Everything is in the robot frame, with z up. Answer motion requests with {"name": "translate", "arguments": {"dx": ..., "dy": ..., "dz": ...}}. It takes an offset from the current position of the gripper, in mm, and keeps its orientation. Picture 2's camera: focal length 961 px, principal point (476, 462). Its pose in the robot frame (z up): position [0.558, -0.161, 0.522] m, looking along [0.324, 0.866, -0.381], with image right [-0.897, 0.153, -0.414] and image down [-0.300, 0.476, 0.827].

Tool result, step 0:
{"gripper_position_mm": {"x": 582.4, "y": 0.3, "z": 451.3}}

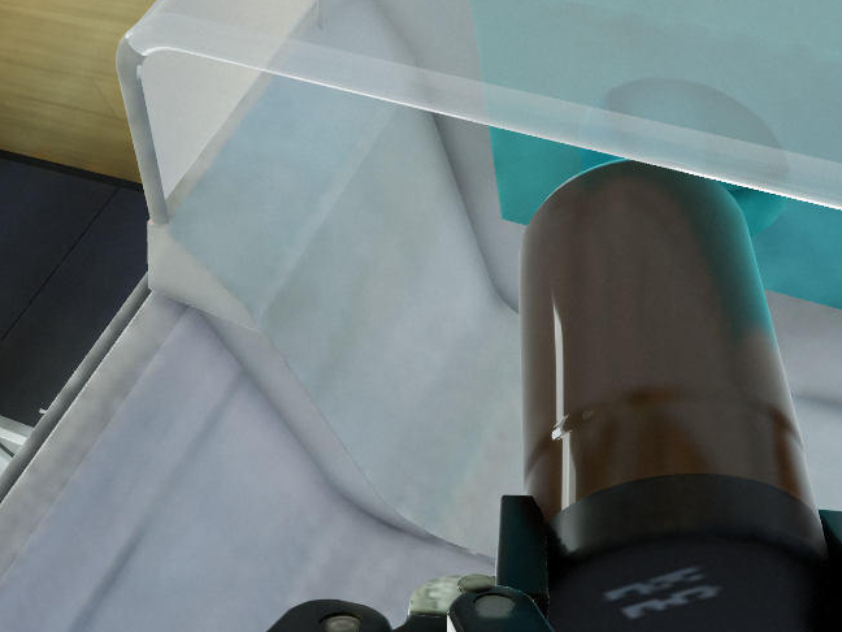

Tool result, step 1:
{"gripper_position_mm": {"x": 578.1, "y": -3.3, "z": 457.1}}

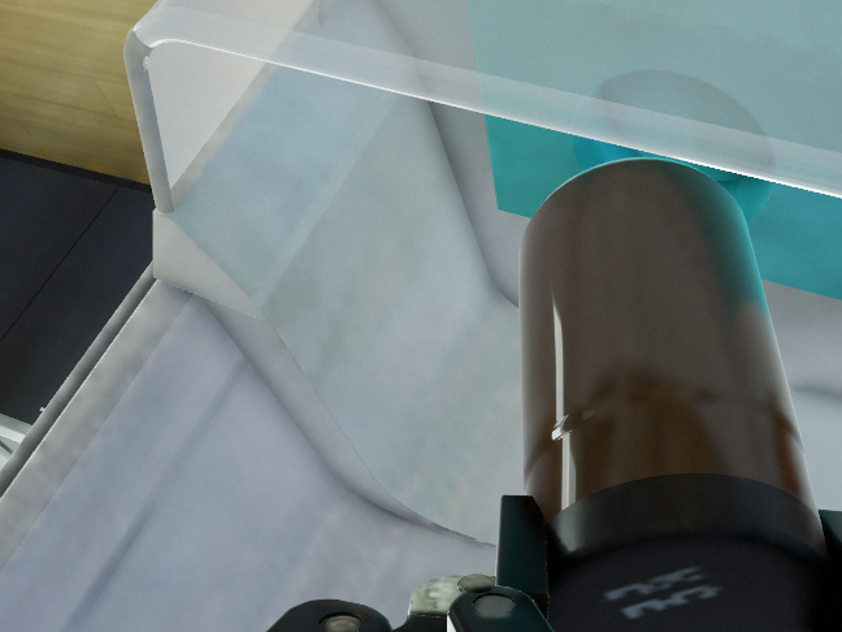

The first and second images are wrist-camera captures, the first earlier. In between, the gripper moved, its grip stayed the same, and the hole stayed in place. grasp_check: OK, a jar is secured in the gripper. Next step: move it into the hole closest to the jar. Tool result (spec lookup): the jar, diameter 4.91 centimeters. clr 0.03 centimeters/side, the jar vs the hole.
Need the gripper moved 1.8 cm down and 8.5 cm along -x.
{"name": "translate", "arguments": {"dx": -85.0, "dy": 0.0, "dz": -18.0}}
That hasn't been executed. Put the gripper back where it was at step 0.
{"name": "translate", "arguments": {"dx": 4.3, "dy": 3.6, "dz": -5.8}}
